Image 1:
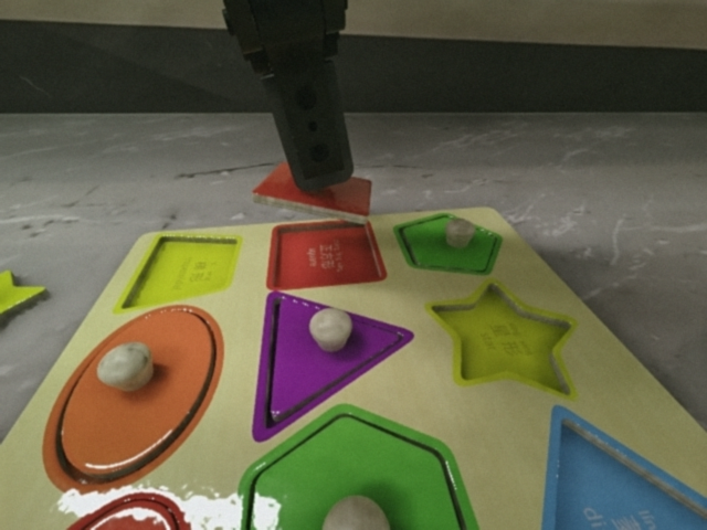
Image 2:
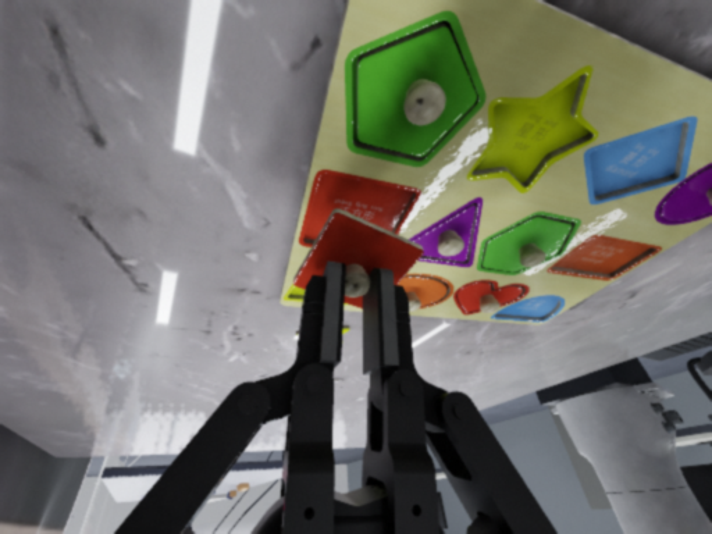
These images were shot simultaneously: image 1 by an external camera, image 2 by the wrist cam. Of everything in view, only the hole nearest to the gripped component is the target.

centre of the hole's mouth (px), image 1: [324, 249]
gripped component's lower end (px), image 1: [318, 193]
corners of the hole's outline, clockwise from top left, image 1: [277, 227], [365, 220], [382, 277], [271, 287]
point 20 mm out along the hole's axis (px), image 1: [321, 210]
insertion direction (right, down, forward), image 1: [0.01, 0.78, 0.63]
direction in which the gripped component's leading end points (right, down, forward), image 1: [-0.18, 0.83, 0.53]
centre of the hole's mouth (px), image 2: [356, 219]
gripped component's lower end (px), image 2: [356, 263]
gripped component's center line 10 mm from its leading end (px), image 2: [357, 279]
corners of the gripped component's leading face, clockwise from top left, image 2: [334, 205], [424, 246], [372, 307], [292, 280]
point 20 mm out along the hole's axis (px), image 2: [360, 252]
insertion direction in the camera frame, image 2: [-0.09, -0.80, 0.59]
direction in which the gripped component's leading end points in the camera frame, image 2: [-0.06, -0.65, 0.76]
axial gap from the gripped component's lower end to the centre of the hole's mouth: 0.0264 m
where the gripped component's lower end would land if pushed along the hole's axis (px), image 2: [351, 219]
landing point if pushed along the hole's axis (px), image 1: [323, 246]
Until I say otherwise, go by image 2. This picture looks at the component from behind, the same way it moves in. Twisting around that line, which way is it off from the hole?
Clockwise.
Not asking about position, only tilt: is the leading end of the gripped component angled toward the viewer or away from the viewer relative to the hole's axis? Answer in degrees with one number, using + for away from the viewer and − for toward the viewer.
13
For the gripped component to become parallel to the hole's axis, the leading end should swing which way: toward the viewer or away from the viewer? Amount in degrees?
toward, 13°
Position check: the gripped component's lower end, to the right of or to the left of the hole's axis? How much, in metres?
left, 0.0024 m
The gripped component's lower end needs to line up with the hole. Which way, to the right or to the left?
right
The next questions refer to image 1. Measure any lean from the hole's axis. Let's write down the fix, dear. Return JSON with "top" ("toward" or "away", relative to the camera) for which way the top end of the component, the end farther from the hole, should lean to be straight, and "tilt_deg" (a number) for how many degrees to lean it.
{"top": "toward", "tilt_deg": 5}
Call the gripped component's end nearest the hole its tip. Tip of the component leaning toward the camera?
Yes
